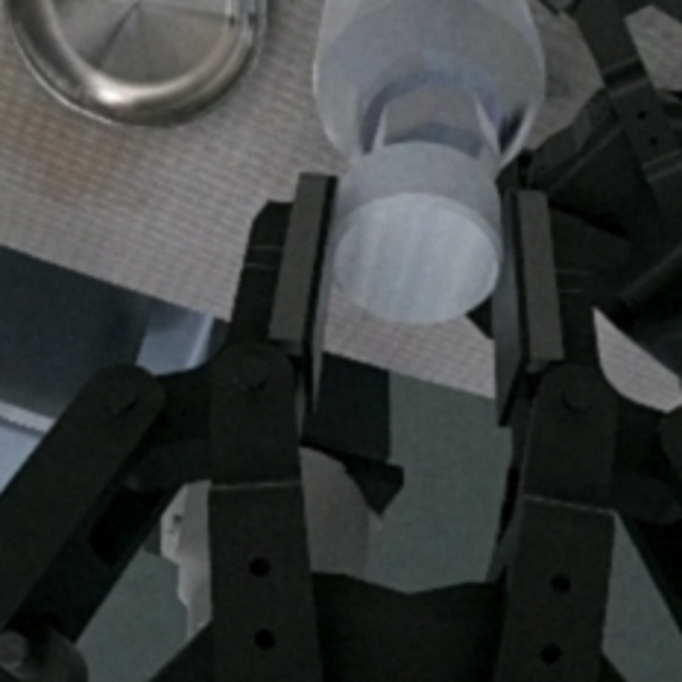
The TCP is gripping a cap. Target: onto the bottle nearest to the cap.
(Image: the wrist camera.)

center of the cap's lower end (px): [418, 208]
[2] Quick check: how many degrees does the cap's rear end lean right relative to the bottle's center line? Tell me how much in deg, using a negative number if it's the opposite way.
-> -4
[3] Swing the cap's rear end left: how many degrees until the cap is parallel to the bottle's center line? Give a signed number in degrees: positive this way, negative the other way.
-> -4
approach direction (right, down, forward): [-0.03, -0.60, 0.80]
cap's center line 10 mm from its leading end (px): [416, 243]
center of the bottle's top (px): [437, 171]
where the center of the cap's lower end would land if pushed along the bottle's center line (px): [416, 179]
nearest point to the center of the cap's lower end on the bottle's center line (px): [440, 199]
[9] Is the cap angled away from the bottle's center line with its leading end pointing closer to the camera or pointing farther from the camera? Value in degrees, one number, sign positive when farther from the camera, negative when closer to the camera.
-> -2
